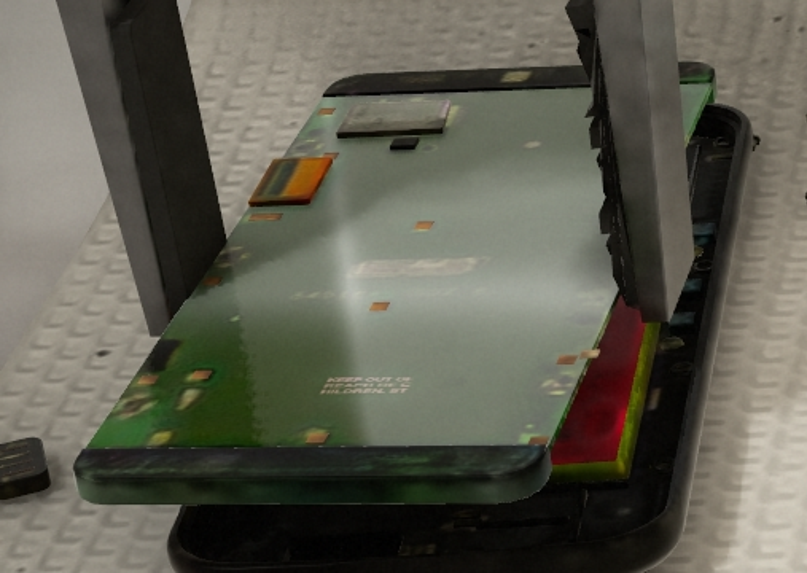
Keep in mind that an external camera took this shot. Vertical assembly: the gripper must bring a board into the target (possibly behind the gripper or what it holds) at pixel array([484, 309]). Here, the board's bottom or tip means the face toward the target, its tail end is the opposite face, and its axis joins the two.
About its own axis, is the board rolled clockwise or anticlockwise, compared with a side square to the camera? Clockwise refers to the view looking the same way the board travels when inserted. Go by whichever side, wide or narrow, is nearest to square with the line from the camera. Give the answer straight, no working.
Clockwise
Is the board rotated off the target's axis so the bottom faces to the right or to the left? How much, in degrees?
Left, 1.0°
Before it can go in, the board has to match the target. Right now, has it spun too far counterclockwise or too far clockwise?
clockwise
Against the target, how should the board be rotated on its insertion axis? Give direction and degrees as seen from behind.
Anticlockwise 5.3°
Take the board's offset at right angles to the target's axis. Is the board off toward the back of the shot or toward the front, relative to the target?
Toward the front
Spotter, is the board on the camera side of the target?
Yes
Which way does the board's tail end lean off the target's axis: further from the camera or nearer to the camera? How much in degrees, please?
Further, 0.8°
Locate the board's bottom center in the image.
[426, 274]
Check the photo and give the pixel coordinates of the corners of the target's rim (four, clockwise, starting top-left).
[342, 131], [748, 97], [667, 539], [160, 571]
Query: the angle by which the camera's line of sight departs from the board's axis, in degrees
65.2°
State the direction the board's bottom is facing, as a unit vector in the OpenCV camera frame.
[0.14, 0.89, 0.43]
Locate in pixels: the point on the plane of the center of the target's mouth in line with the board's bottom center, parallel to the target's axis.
[439, 348]
